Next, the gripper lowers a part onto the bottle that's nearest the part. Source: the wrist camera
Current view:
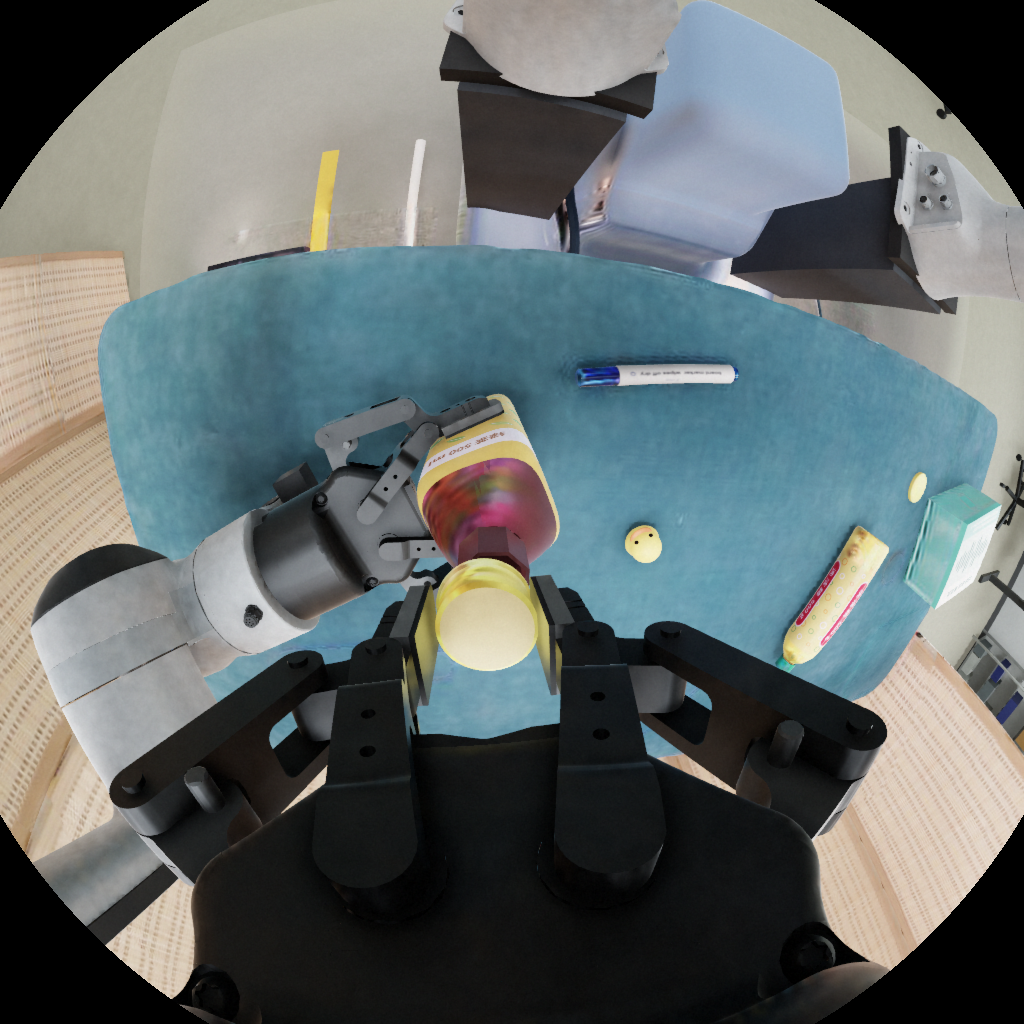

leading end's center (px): (484, 602)
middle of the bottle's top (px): (493, 582)
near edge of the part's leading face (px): (481, 557)
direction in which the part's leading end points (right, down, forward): [-0.08, -0.16, 0.98]
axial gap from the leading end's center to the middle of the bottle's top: 8 mm
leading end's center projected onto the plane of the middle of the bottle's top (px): (483, 589)

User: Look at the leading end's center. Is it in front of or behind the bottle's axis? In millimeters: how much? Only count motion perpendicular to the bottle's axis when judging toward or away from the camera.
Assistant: behind, 3 mm

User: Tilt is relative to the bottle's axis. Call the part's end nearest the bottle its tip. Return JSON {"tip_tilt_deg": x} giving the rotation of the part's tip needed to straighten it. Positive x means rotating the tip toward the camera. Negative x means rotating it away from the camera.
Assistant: {"tip_tilt_deg": 17}

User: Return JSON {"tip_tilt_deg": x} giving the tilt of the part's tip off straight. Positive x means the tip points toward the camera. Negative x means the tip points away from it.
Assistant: {"tip_tilt_deg": -17}

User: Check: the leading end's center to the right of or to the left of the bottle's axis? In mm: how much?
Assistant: left, 4 mm

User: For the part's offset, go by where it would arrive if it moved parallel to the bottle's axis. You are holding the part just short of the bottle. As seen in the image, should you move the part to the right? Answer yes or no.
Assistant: Yes
